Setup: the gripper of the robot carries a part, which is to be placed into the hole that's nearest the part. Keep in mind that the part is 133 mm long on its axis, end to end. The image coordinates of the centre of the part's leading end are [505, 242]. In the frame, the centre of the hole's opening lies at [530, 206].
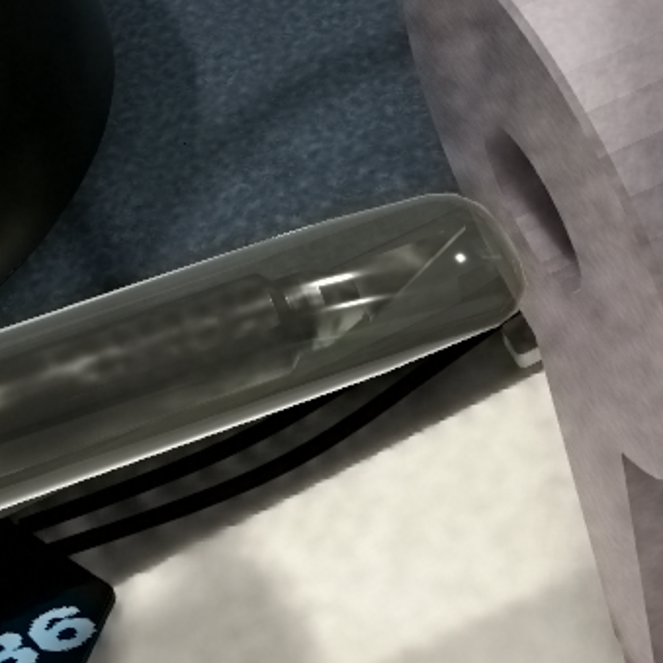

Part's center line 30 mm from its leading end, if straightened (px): [148, 400]
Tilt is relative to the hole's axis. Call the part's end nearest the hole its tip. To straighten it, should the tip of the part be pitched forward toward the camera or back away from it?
The tip should be pitched forward toward the camera.
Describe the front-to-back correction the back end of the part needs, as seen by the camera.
Leaning away from the camera
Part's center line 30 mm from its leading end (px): [138, 369]
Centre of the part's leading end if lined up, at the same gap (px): [487, 225]
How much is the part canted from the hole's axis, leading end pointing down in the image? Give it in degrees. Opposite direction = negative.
+4.7
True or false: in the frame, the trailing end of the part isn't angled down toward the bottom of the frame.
True
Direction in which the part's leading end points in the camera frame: [0.94, -0.29, 0.16]
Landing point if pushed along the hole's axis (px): [550, 223]
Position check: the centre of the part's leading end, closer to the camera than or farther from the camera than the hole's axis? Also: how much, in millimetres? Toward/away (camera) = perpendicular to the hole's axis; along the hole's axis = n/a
Closer, 3.4 mm
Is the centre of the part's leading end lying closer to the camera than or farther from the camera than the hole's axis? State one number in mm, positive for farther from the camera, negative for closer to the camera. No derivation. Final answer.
-3.4
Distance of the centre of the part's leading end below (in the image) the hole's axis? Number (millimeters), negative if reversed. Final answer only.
+1.8
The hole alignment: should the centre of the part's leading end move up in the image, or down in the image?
Up
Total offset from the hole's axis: 3.9 mm
